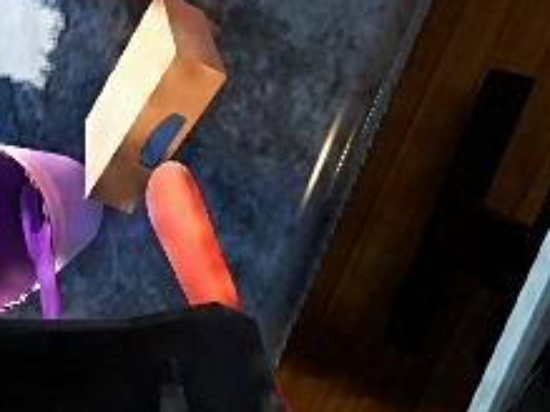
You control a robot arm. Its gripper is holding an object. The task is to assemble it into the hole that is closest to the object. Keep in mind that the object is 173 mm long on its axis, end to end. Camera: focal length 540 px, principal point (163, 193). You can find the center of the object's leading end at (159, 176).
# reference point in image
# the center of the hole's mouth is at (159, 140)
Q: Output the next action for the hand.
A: Tilt the object's back end 9.0 degrees left and 5.4 degrees farther from the camera, pivoting on its leading end. Move the object 2 mm right and 1 mm closer to the camera. Then slide it straight in.
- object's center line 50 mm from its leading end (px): (201, 270)
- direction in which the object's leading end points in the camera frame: [-0.24, -0.56, 0.79]
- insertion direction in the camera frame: [-0.10, -0.66, 0.74]
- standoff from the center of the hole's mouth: 20 mm
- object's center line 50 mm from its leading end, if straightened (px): (176, 286)
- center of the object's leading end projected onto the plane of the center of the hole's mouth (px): (154, 142)
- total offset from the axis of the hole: 2 mm
